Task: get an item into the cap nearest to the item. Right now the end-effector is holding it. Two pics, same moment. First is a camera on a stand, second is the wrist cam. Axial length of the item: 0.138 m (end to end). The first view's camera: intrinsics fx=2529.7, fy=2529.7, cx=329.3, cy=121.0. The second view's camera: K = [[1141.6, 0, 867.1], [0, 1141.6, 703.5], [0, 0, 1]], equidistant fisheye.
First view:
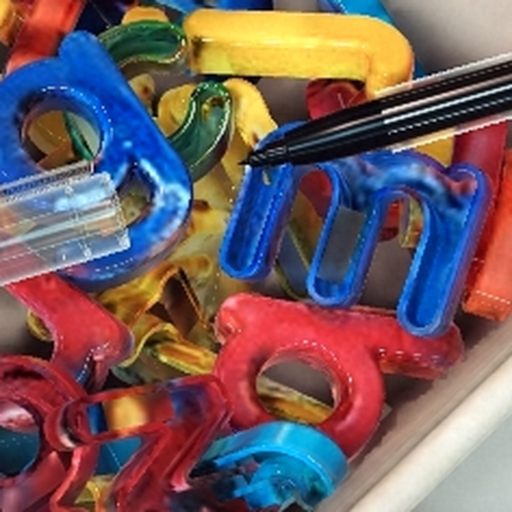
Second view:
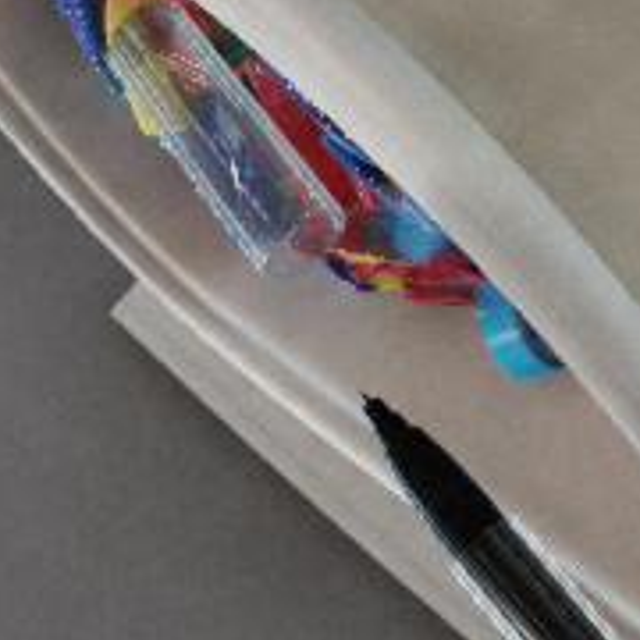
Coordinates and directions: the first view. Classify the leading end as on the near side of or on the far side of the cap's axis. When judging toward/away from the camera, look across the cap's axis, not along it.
Near side
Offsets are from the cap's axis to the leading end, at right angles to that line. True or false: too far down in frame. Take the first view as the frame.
False
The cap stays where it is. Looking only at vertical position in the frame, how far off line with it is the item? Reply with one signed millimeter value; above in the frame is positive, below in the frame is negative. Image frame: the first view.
+1 mm
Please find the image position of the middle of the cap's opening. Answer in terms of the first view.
(118, 209)
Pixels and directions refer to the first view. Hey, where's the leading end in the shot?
(235, 165)
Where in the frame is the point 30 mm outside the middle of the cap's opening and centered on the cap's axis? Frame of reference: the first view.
(340, 143)
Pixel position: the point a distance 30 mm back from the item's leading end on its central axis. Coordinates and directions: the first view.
(460, 100)
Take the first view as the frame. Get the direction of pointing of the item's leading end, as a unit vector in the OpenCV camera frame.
[-0.96, 0.28, -0.03]
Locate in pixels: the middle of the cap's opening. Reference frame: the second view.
(304, 245)
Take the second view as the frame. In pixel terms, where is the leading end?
(359, 389)
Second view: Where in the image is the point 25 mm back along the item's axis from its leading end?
(518, 583)
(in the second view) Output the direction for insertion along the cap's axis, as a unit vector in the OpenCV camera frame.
[-0.63, -0.76, -0.16]
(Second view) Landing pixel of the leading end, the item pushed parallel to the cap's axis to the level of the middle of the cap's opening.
(270, 273)
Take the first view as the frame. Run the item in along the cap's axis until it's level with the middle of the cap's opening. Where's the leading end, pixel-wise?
(113, 201)
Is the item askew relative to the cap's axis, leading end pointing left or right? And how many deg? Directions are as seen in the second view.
Left, 0.5 degrees
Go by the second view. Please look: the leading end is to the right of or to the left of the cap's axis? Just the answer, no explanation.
Left
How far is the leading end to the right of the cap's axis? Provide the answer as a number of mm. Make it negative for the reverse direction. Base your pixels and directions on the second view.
-4
